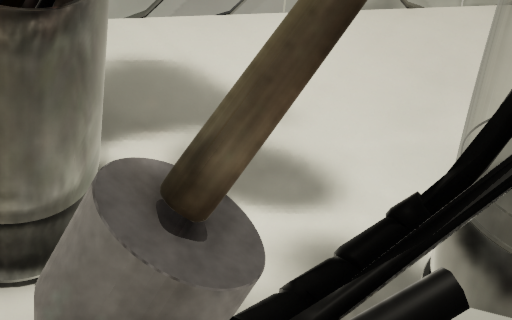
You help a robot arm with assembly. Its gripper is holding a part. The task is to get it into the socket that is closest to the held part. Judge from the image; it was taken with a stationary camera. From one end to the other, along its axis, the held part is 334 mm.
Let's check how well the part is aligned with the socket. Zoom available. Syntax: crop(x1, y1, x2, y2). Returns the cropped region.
crop(60, 30, 330, 300)
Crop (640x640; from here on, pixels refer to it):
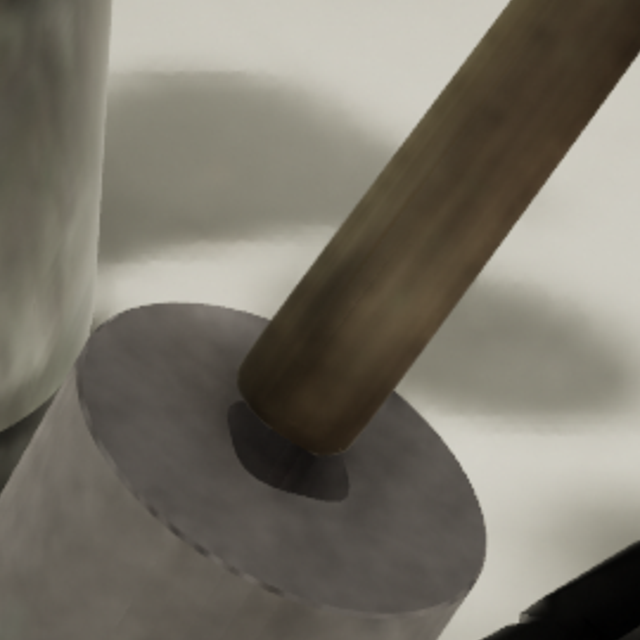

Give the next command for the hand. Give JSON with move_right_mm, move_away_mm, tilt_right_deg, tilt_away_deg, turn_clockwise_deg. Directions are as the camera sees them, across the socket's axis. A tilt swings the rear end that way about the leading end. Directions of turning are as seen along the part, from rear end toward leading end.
{"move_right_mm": 3.1, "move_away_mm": 0.4, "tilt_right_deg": -5, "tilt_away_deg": -20, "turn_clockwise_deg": 0}
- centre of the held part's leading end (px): x=279, y=424
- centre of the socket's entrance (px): x=288, y=450
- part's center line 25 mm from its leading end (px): x=379, y=290
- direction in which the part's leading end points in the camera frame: [-0.59, 0.79, 0.12]
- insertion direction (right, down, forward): [-0.48, 0.75, 0.46]
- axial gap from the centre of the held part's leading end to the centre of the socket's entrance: 3.3 mm
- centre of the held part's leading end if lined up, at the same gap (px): x=298, y=434
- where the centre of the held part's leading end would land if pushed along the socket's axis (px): x=269, y=441
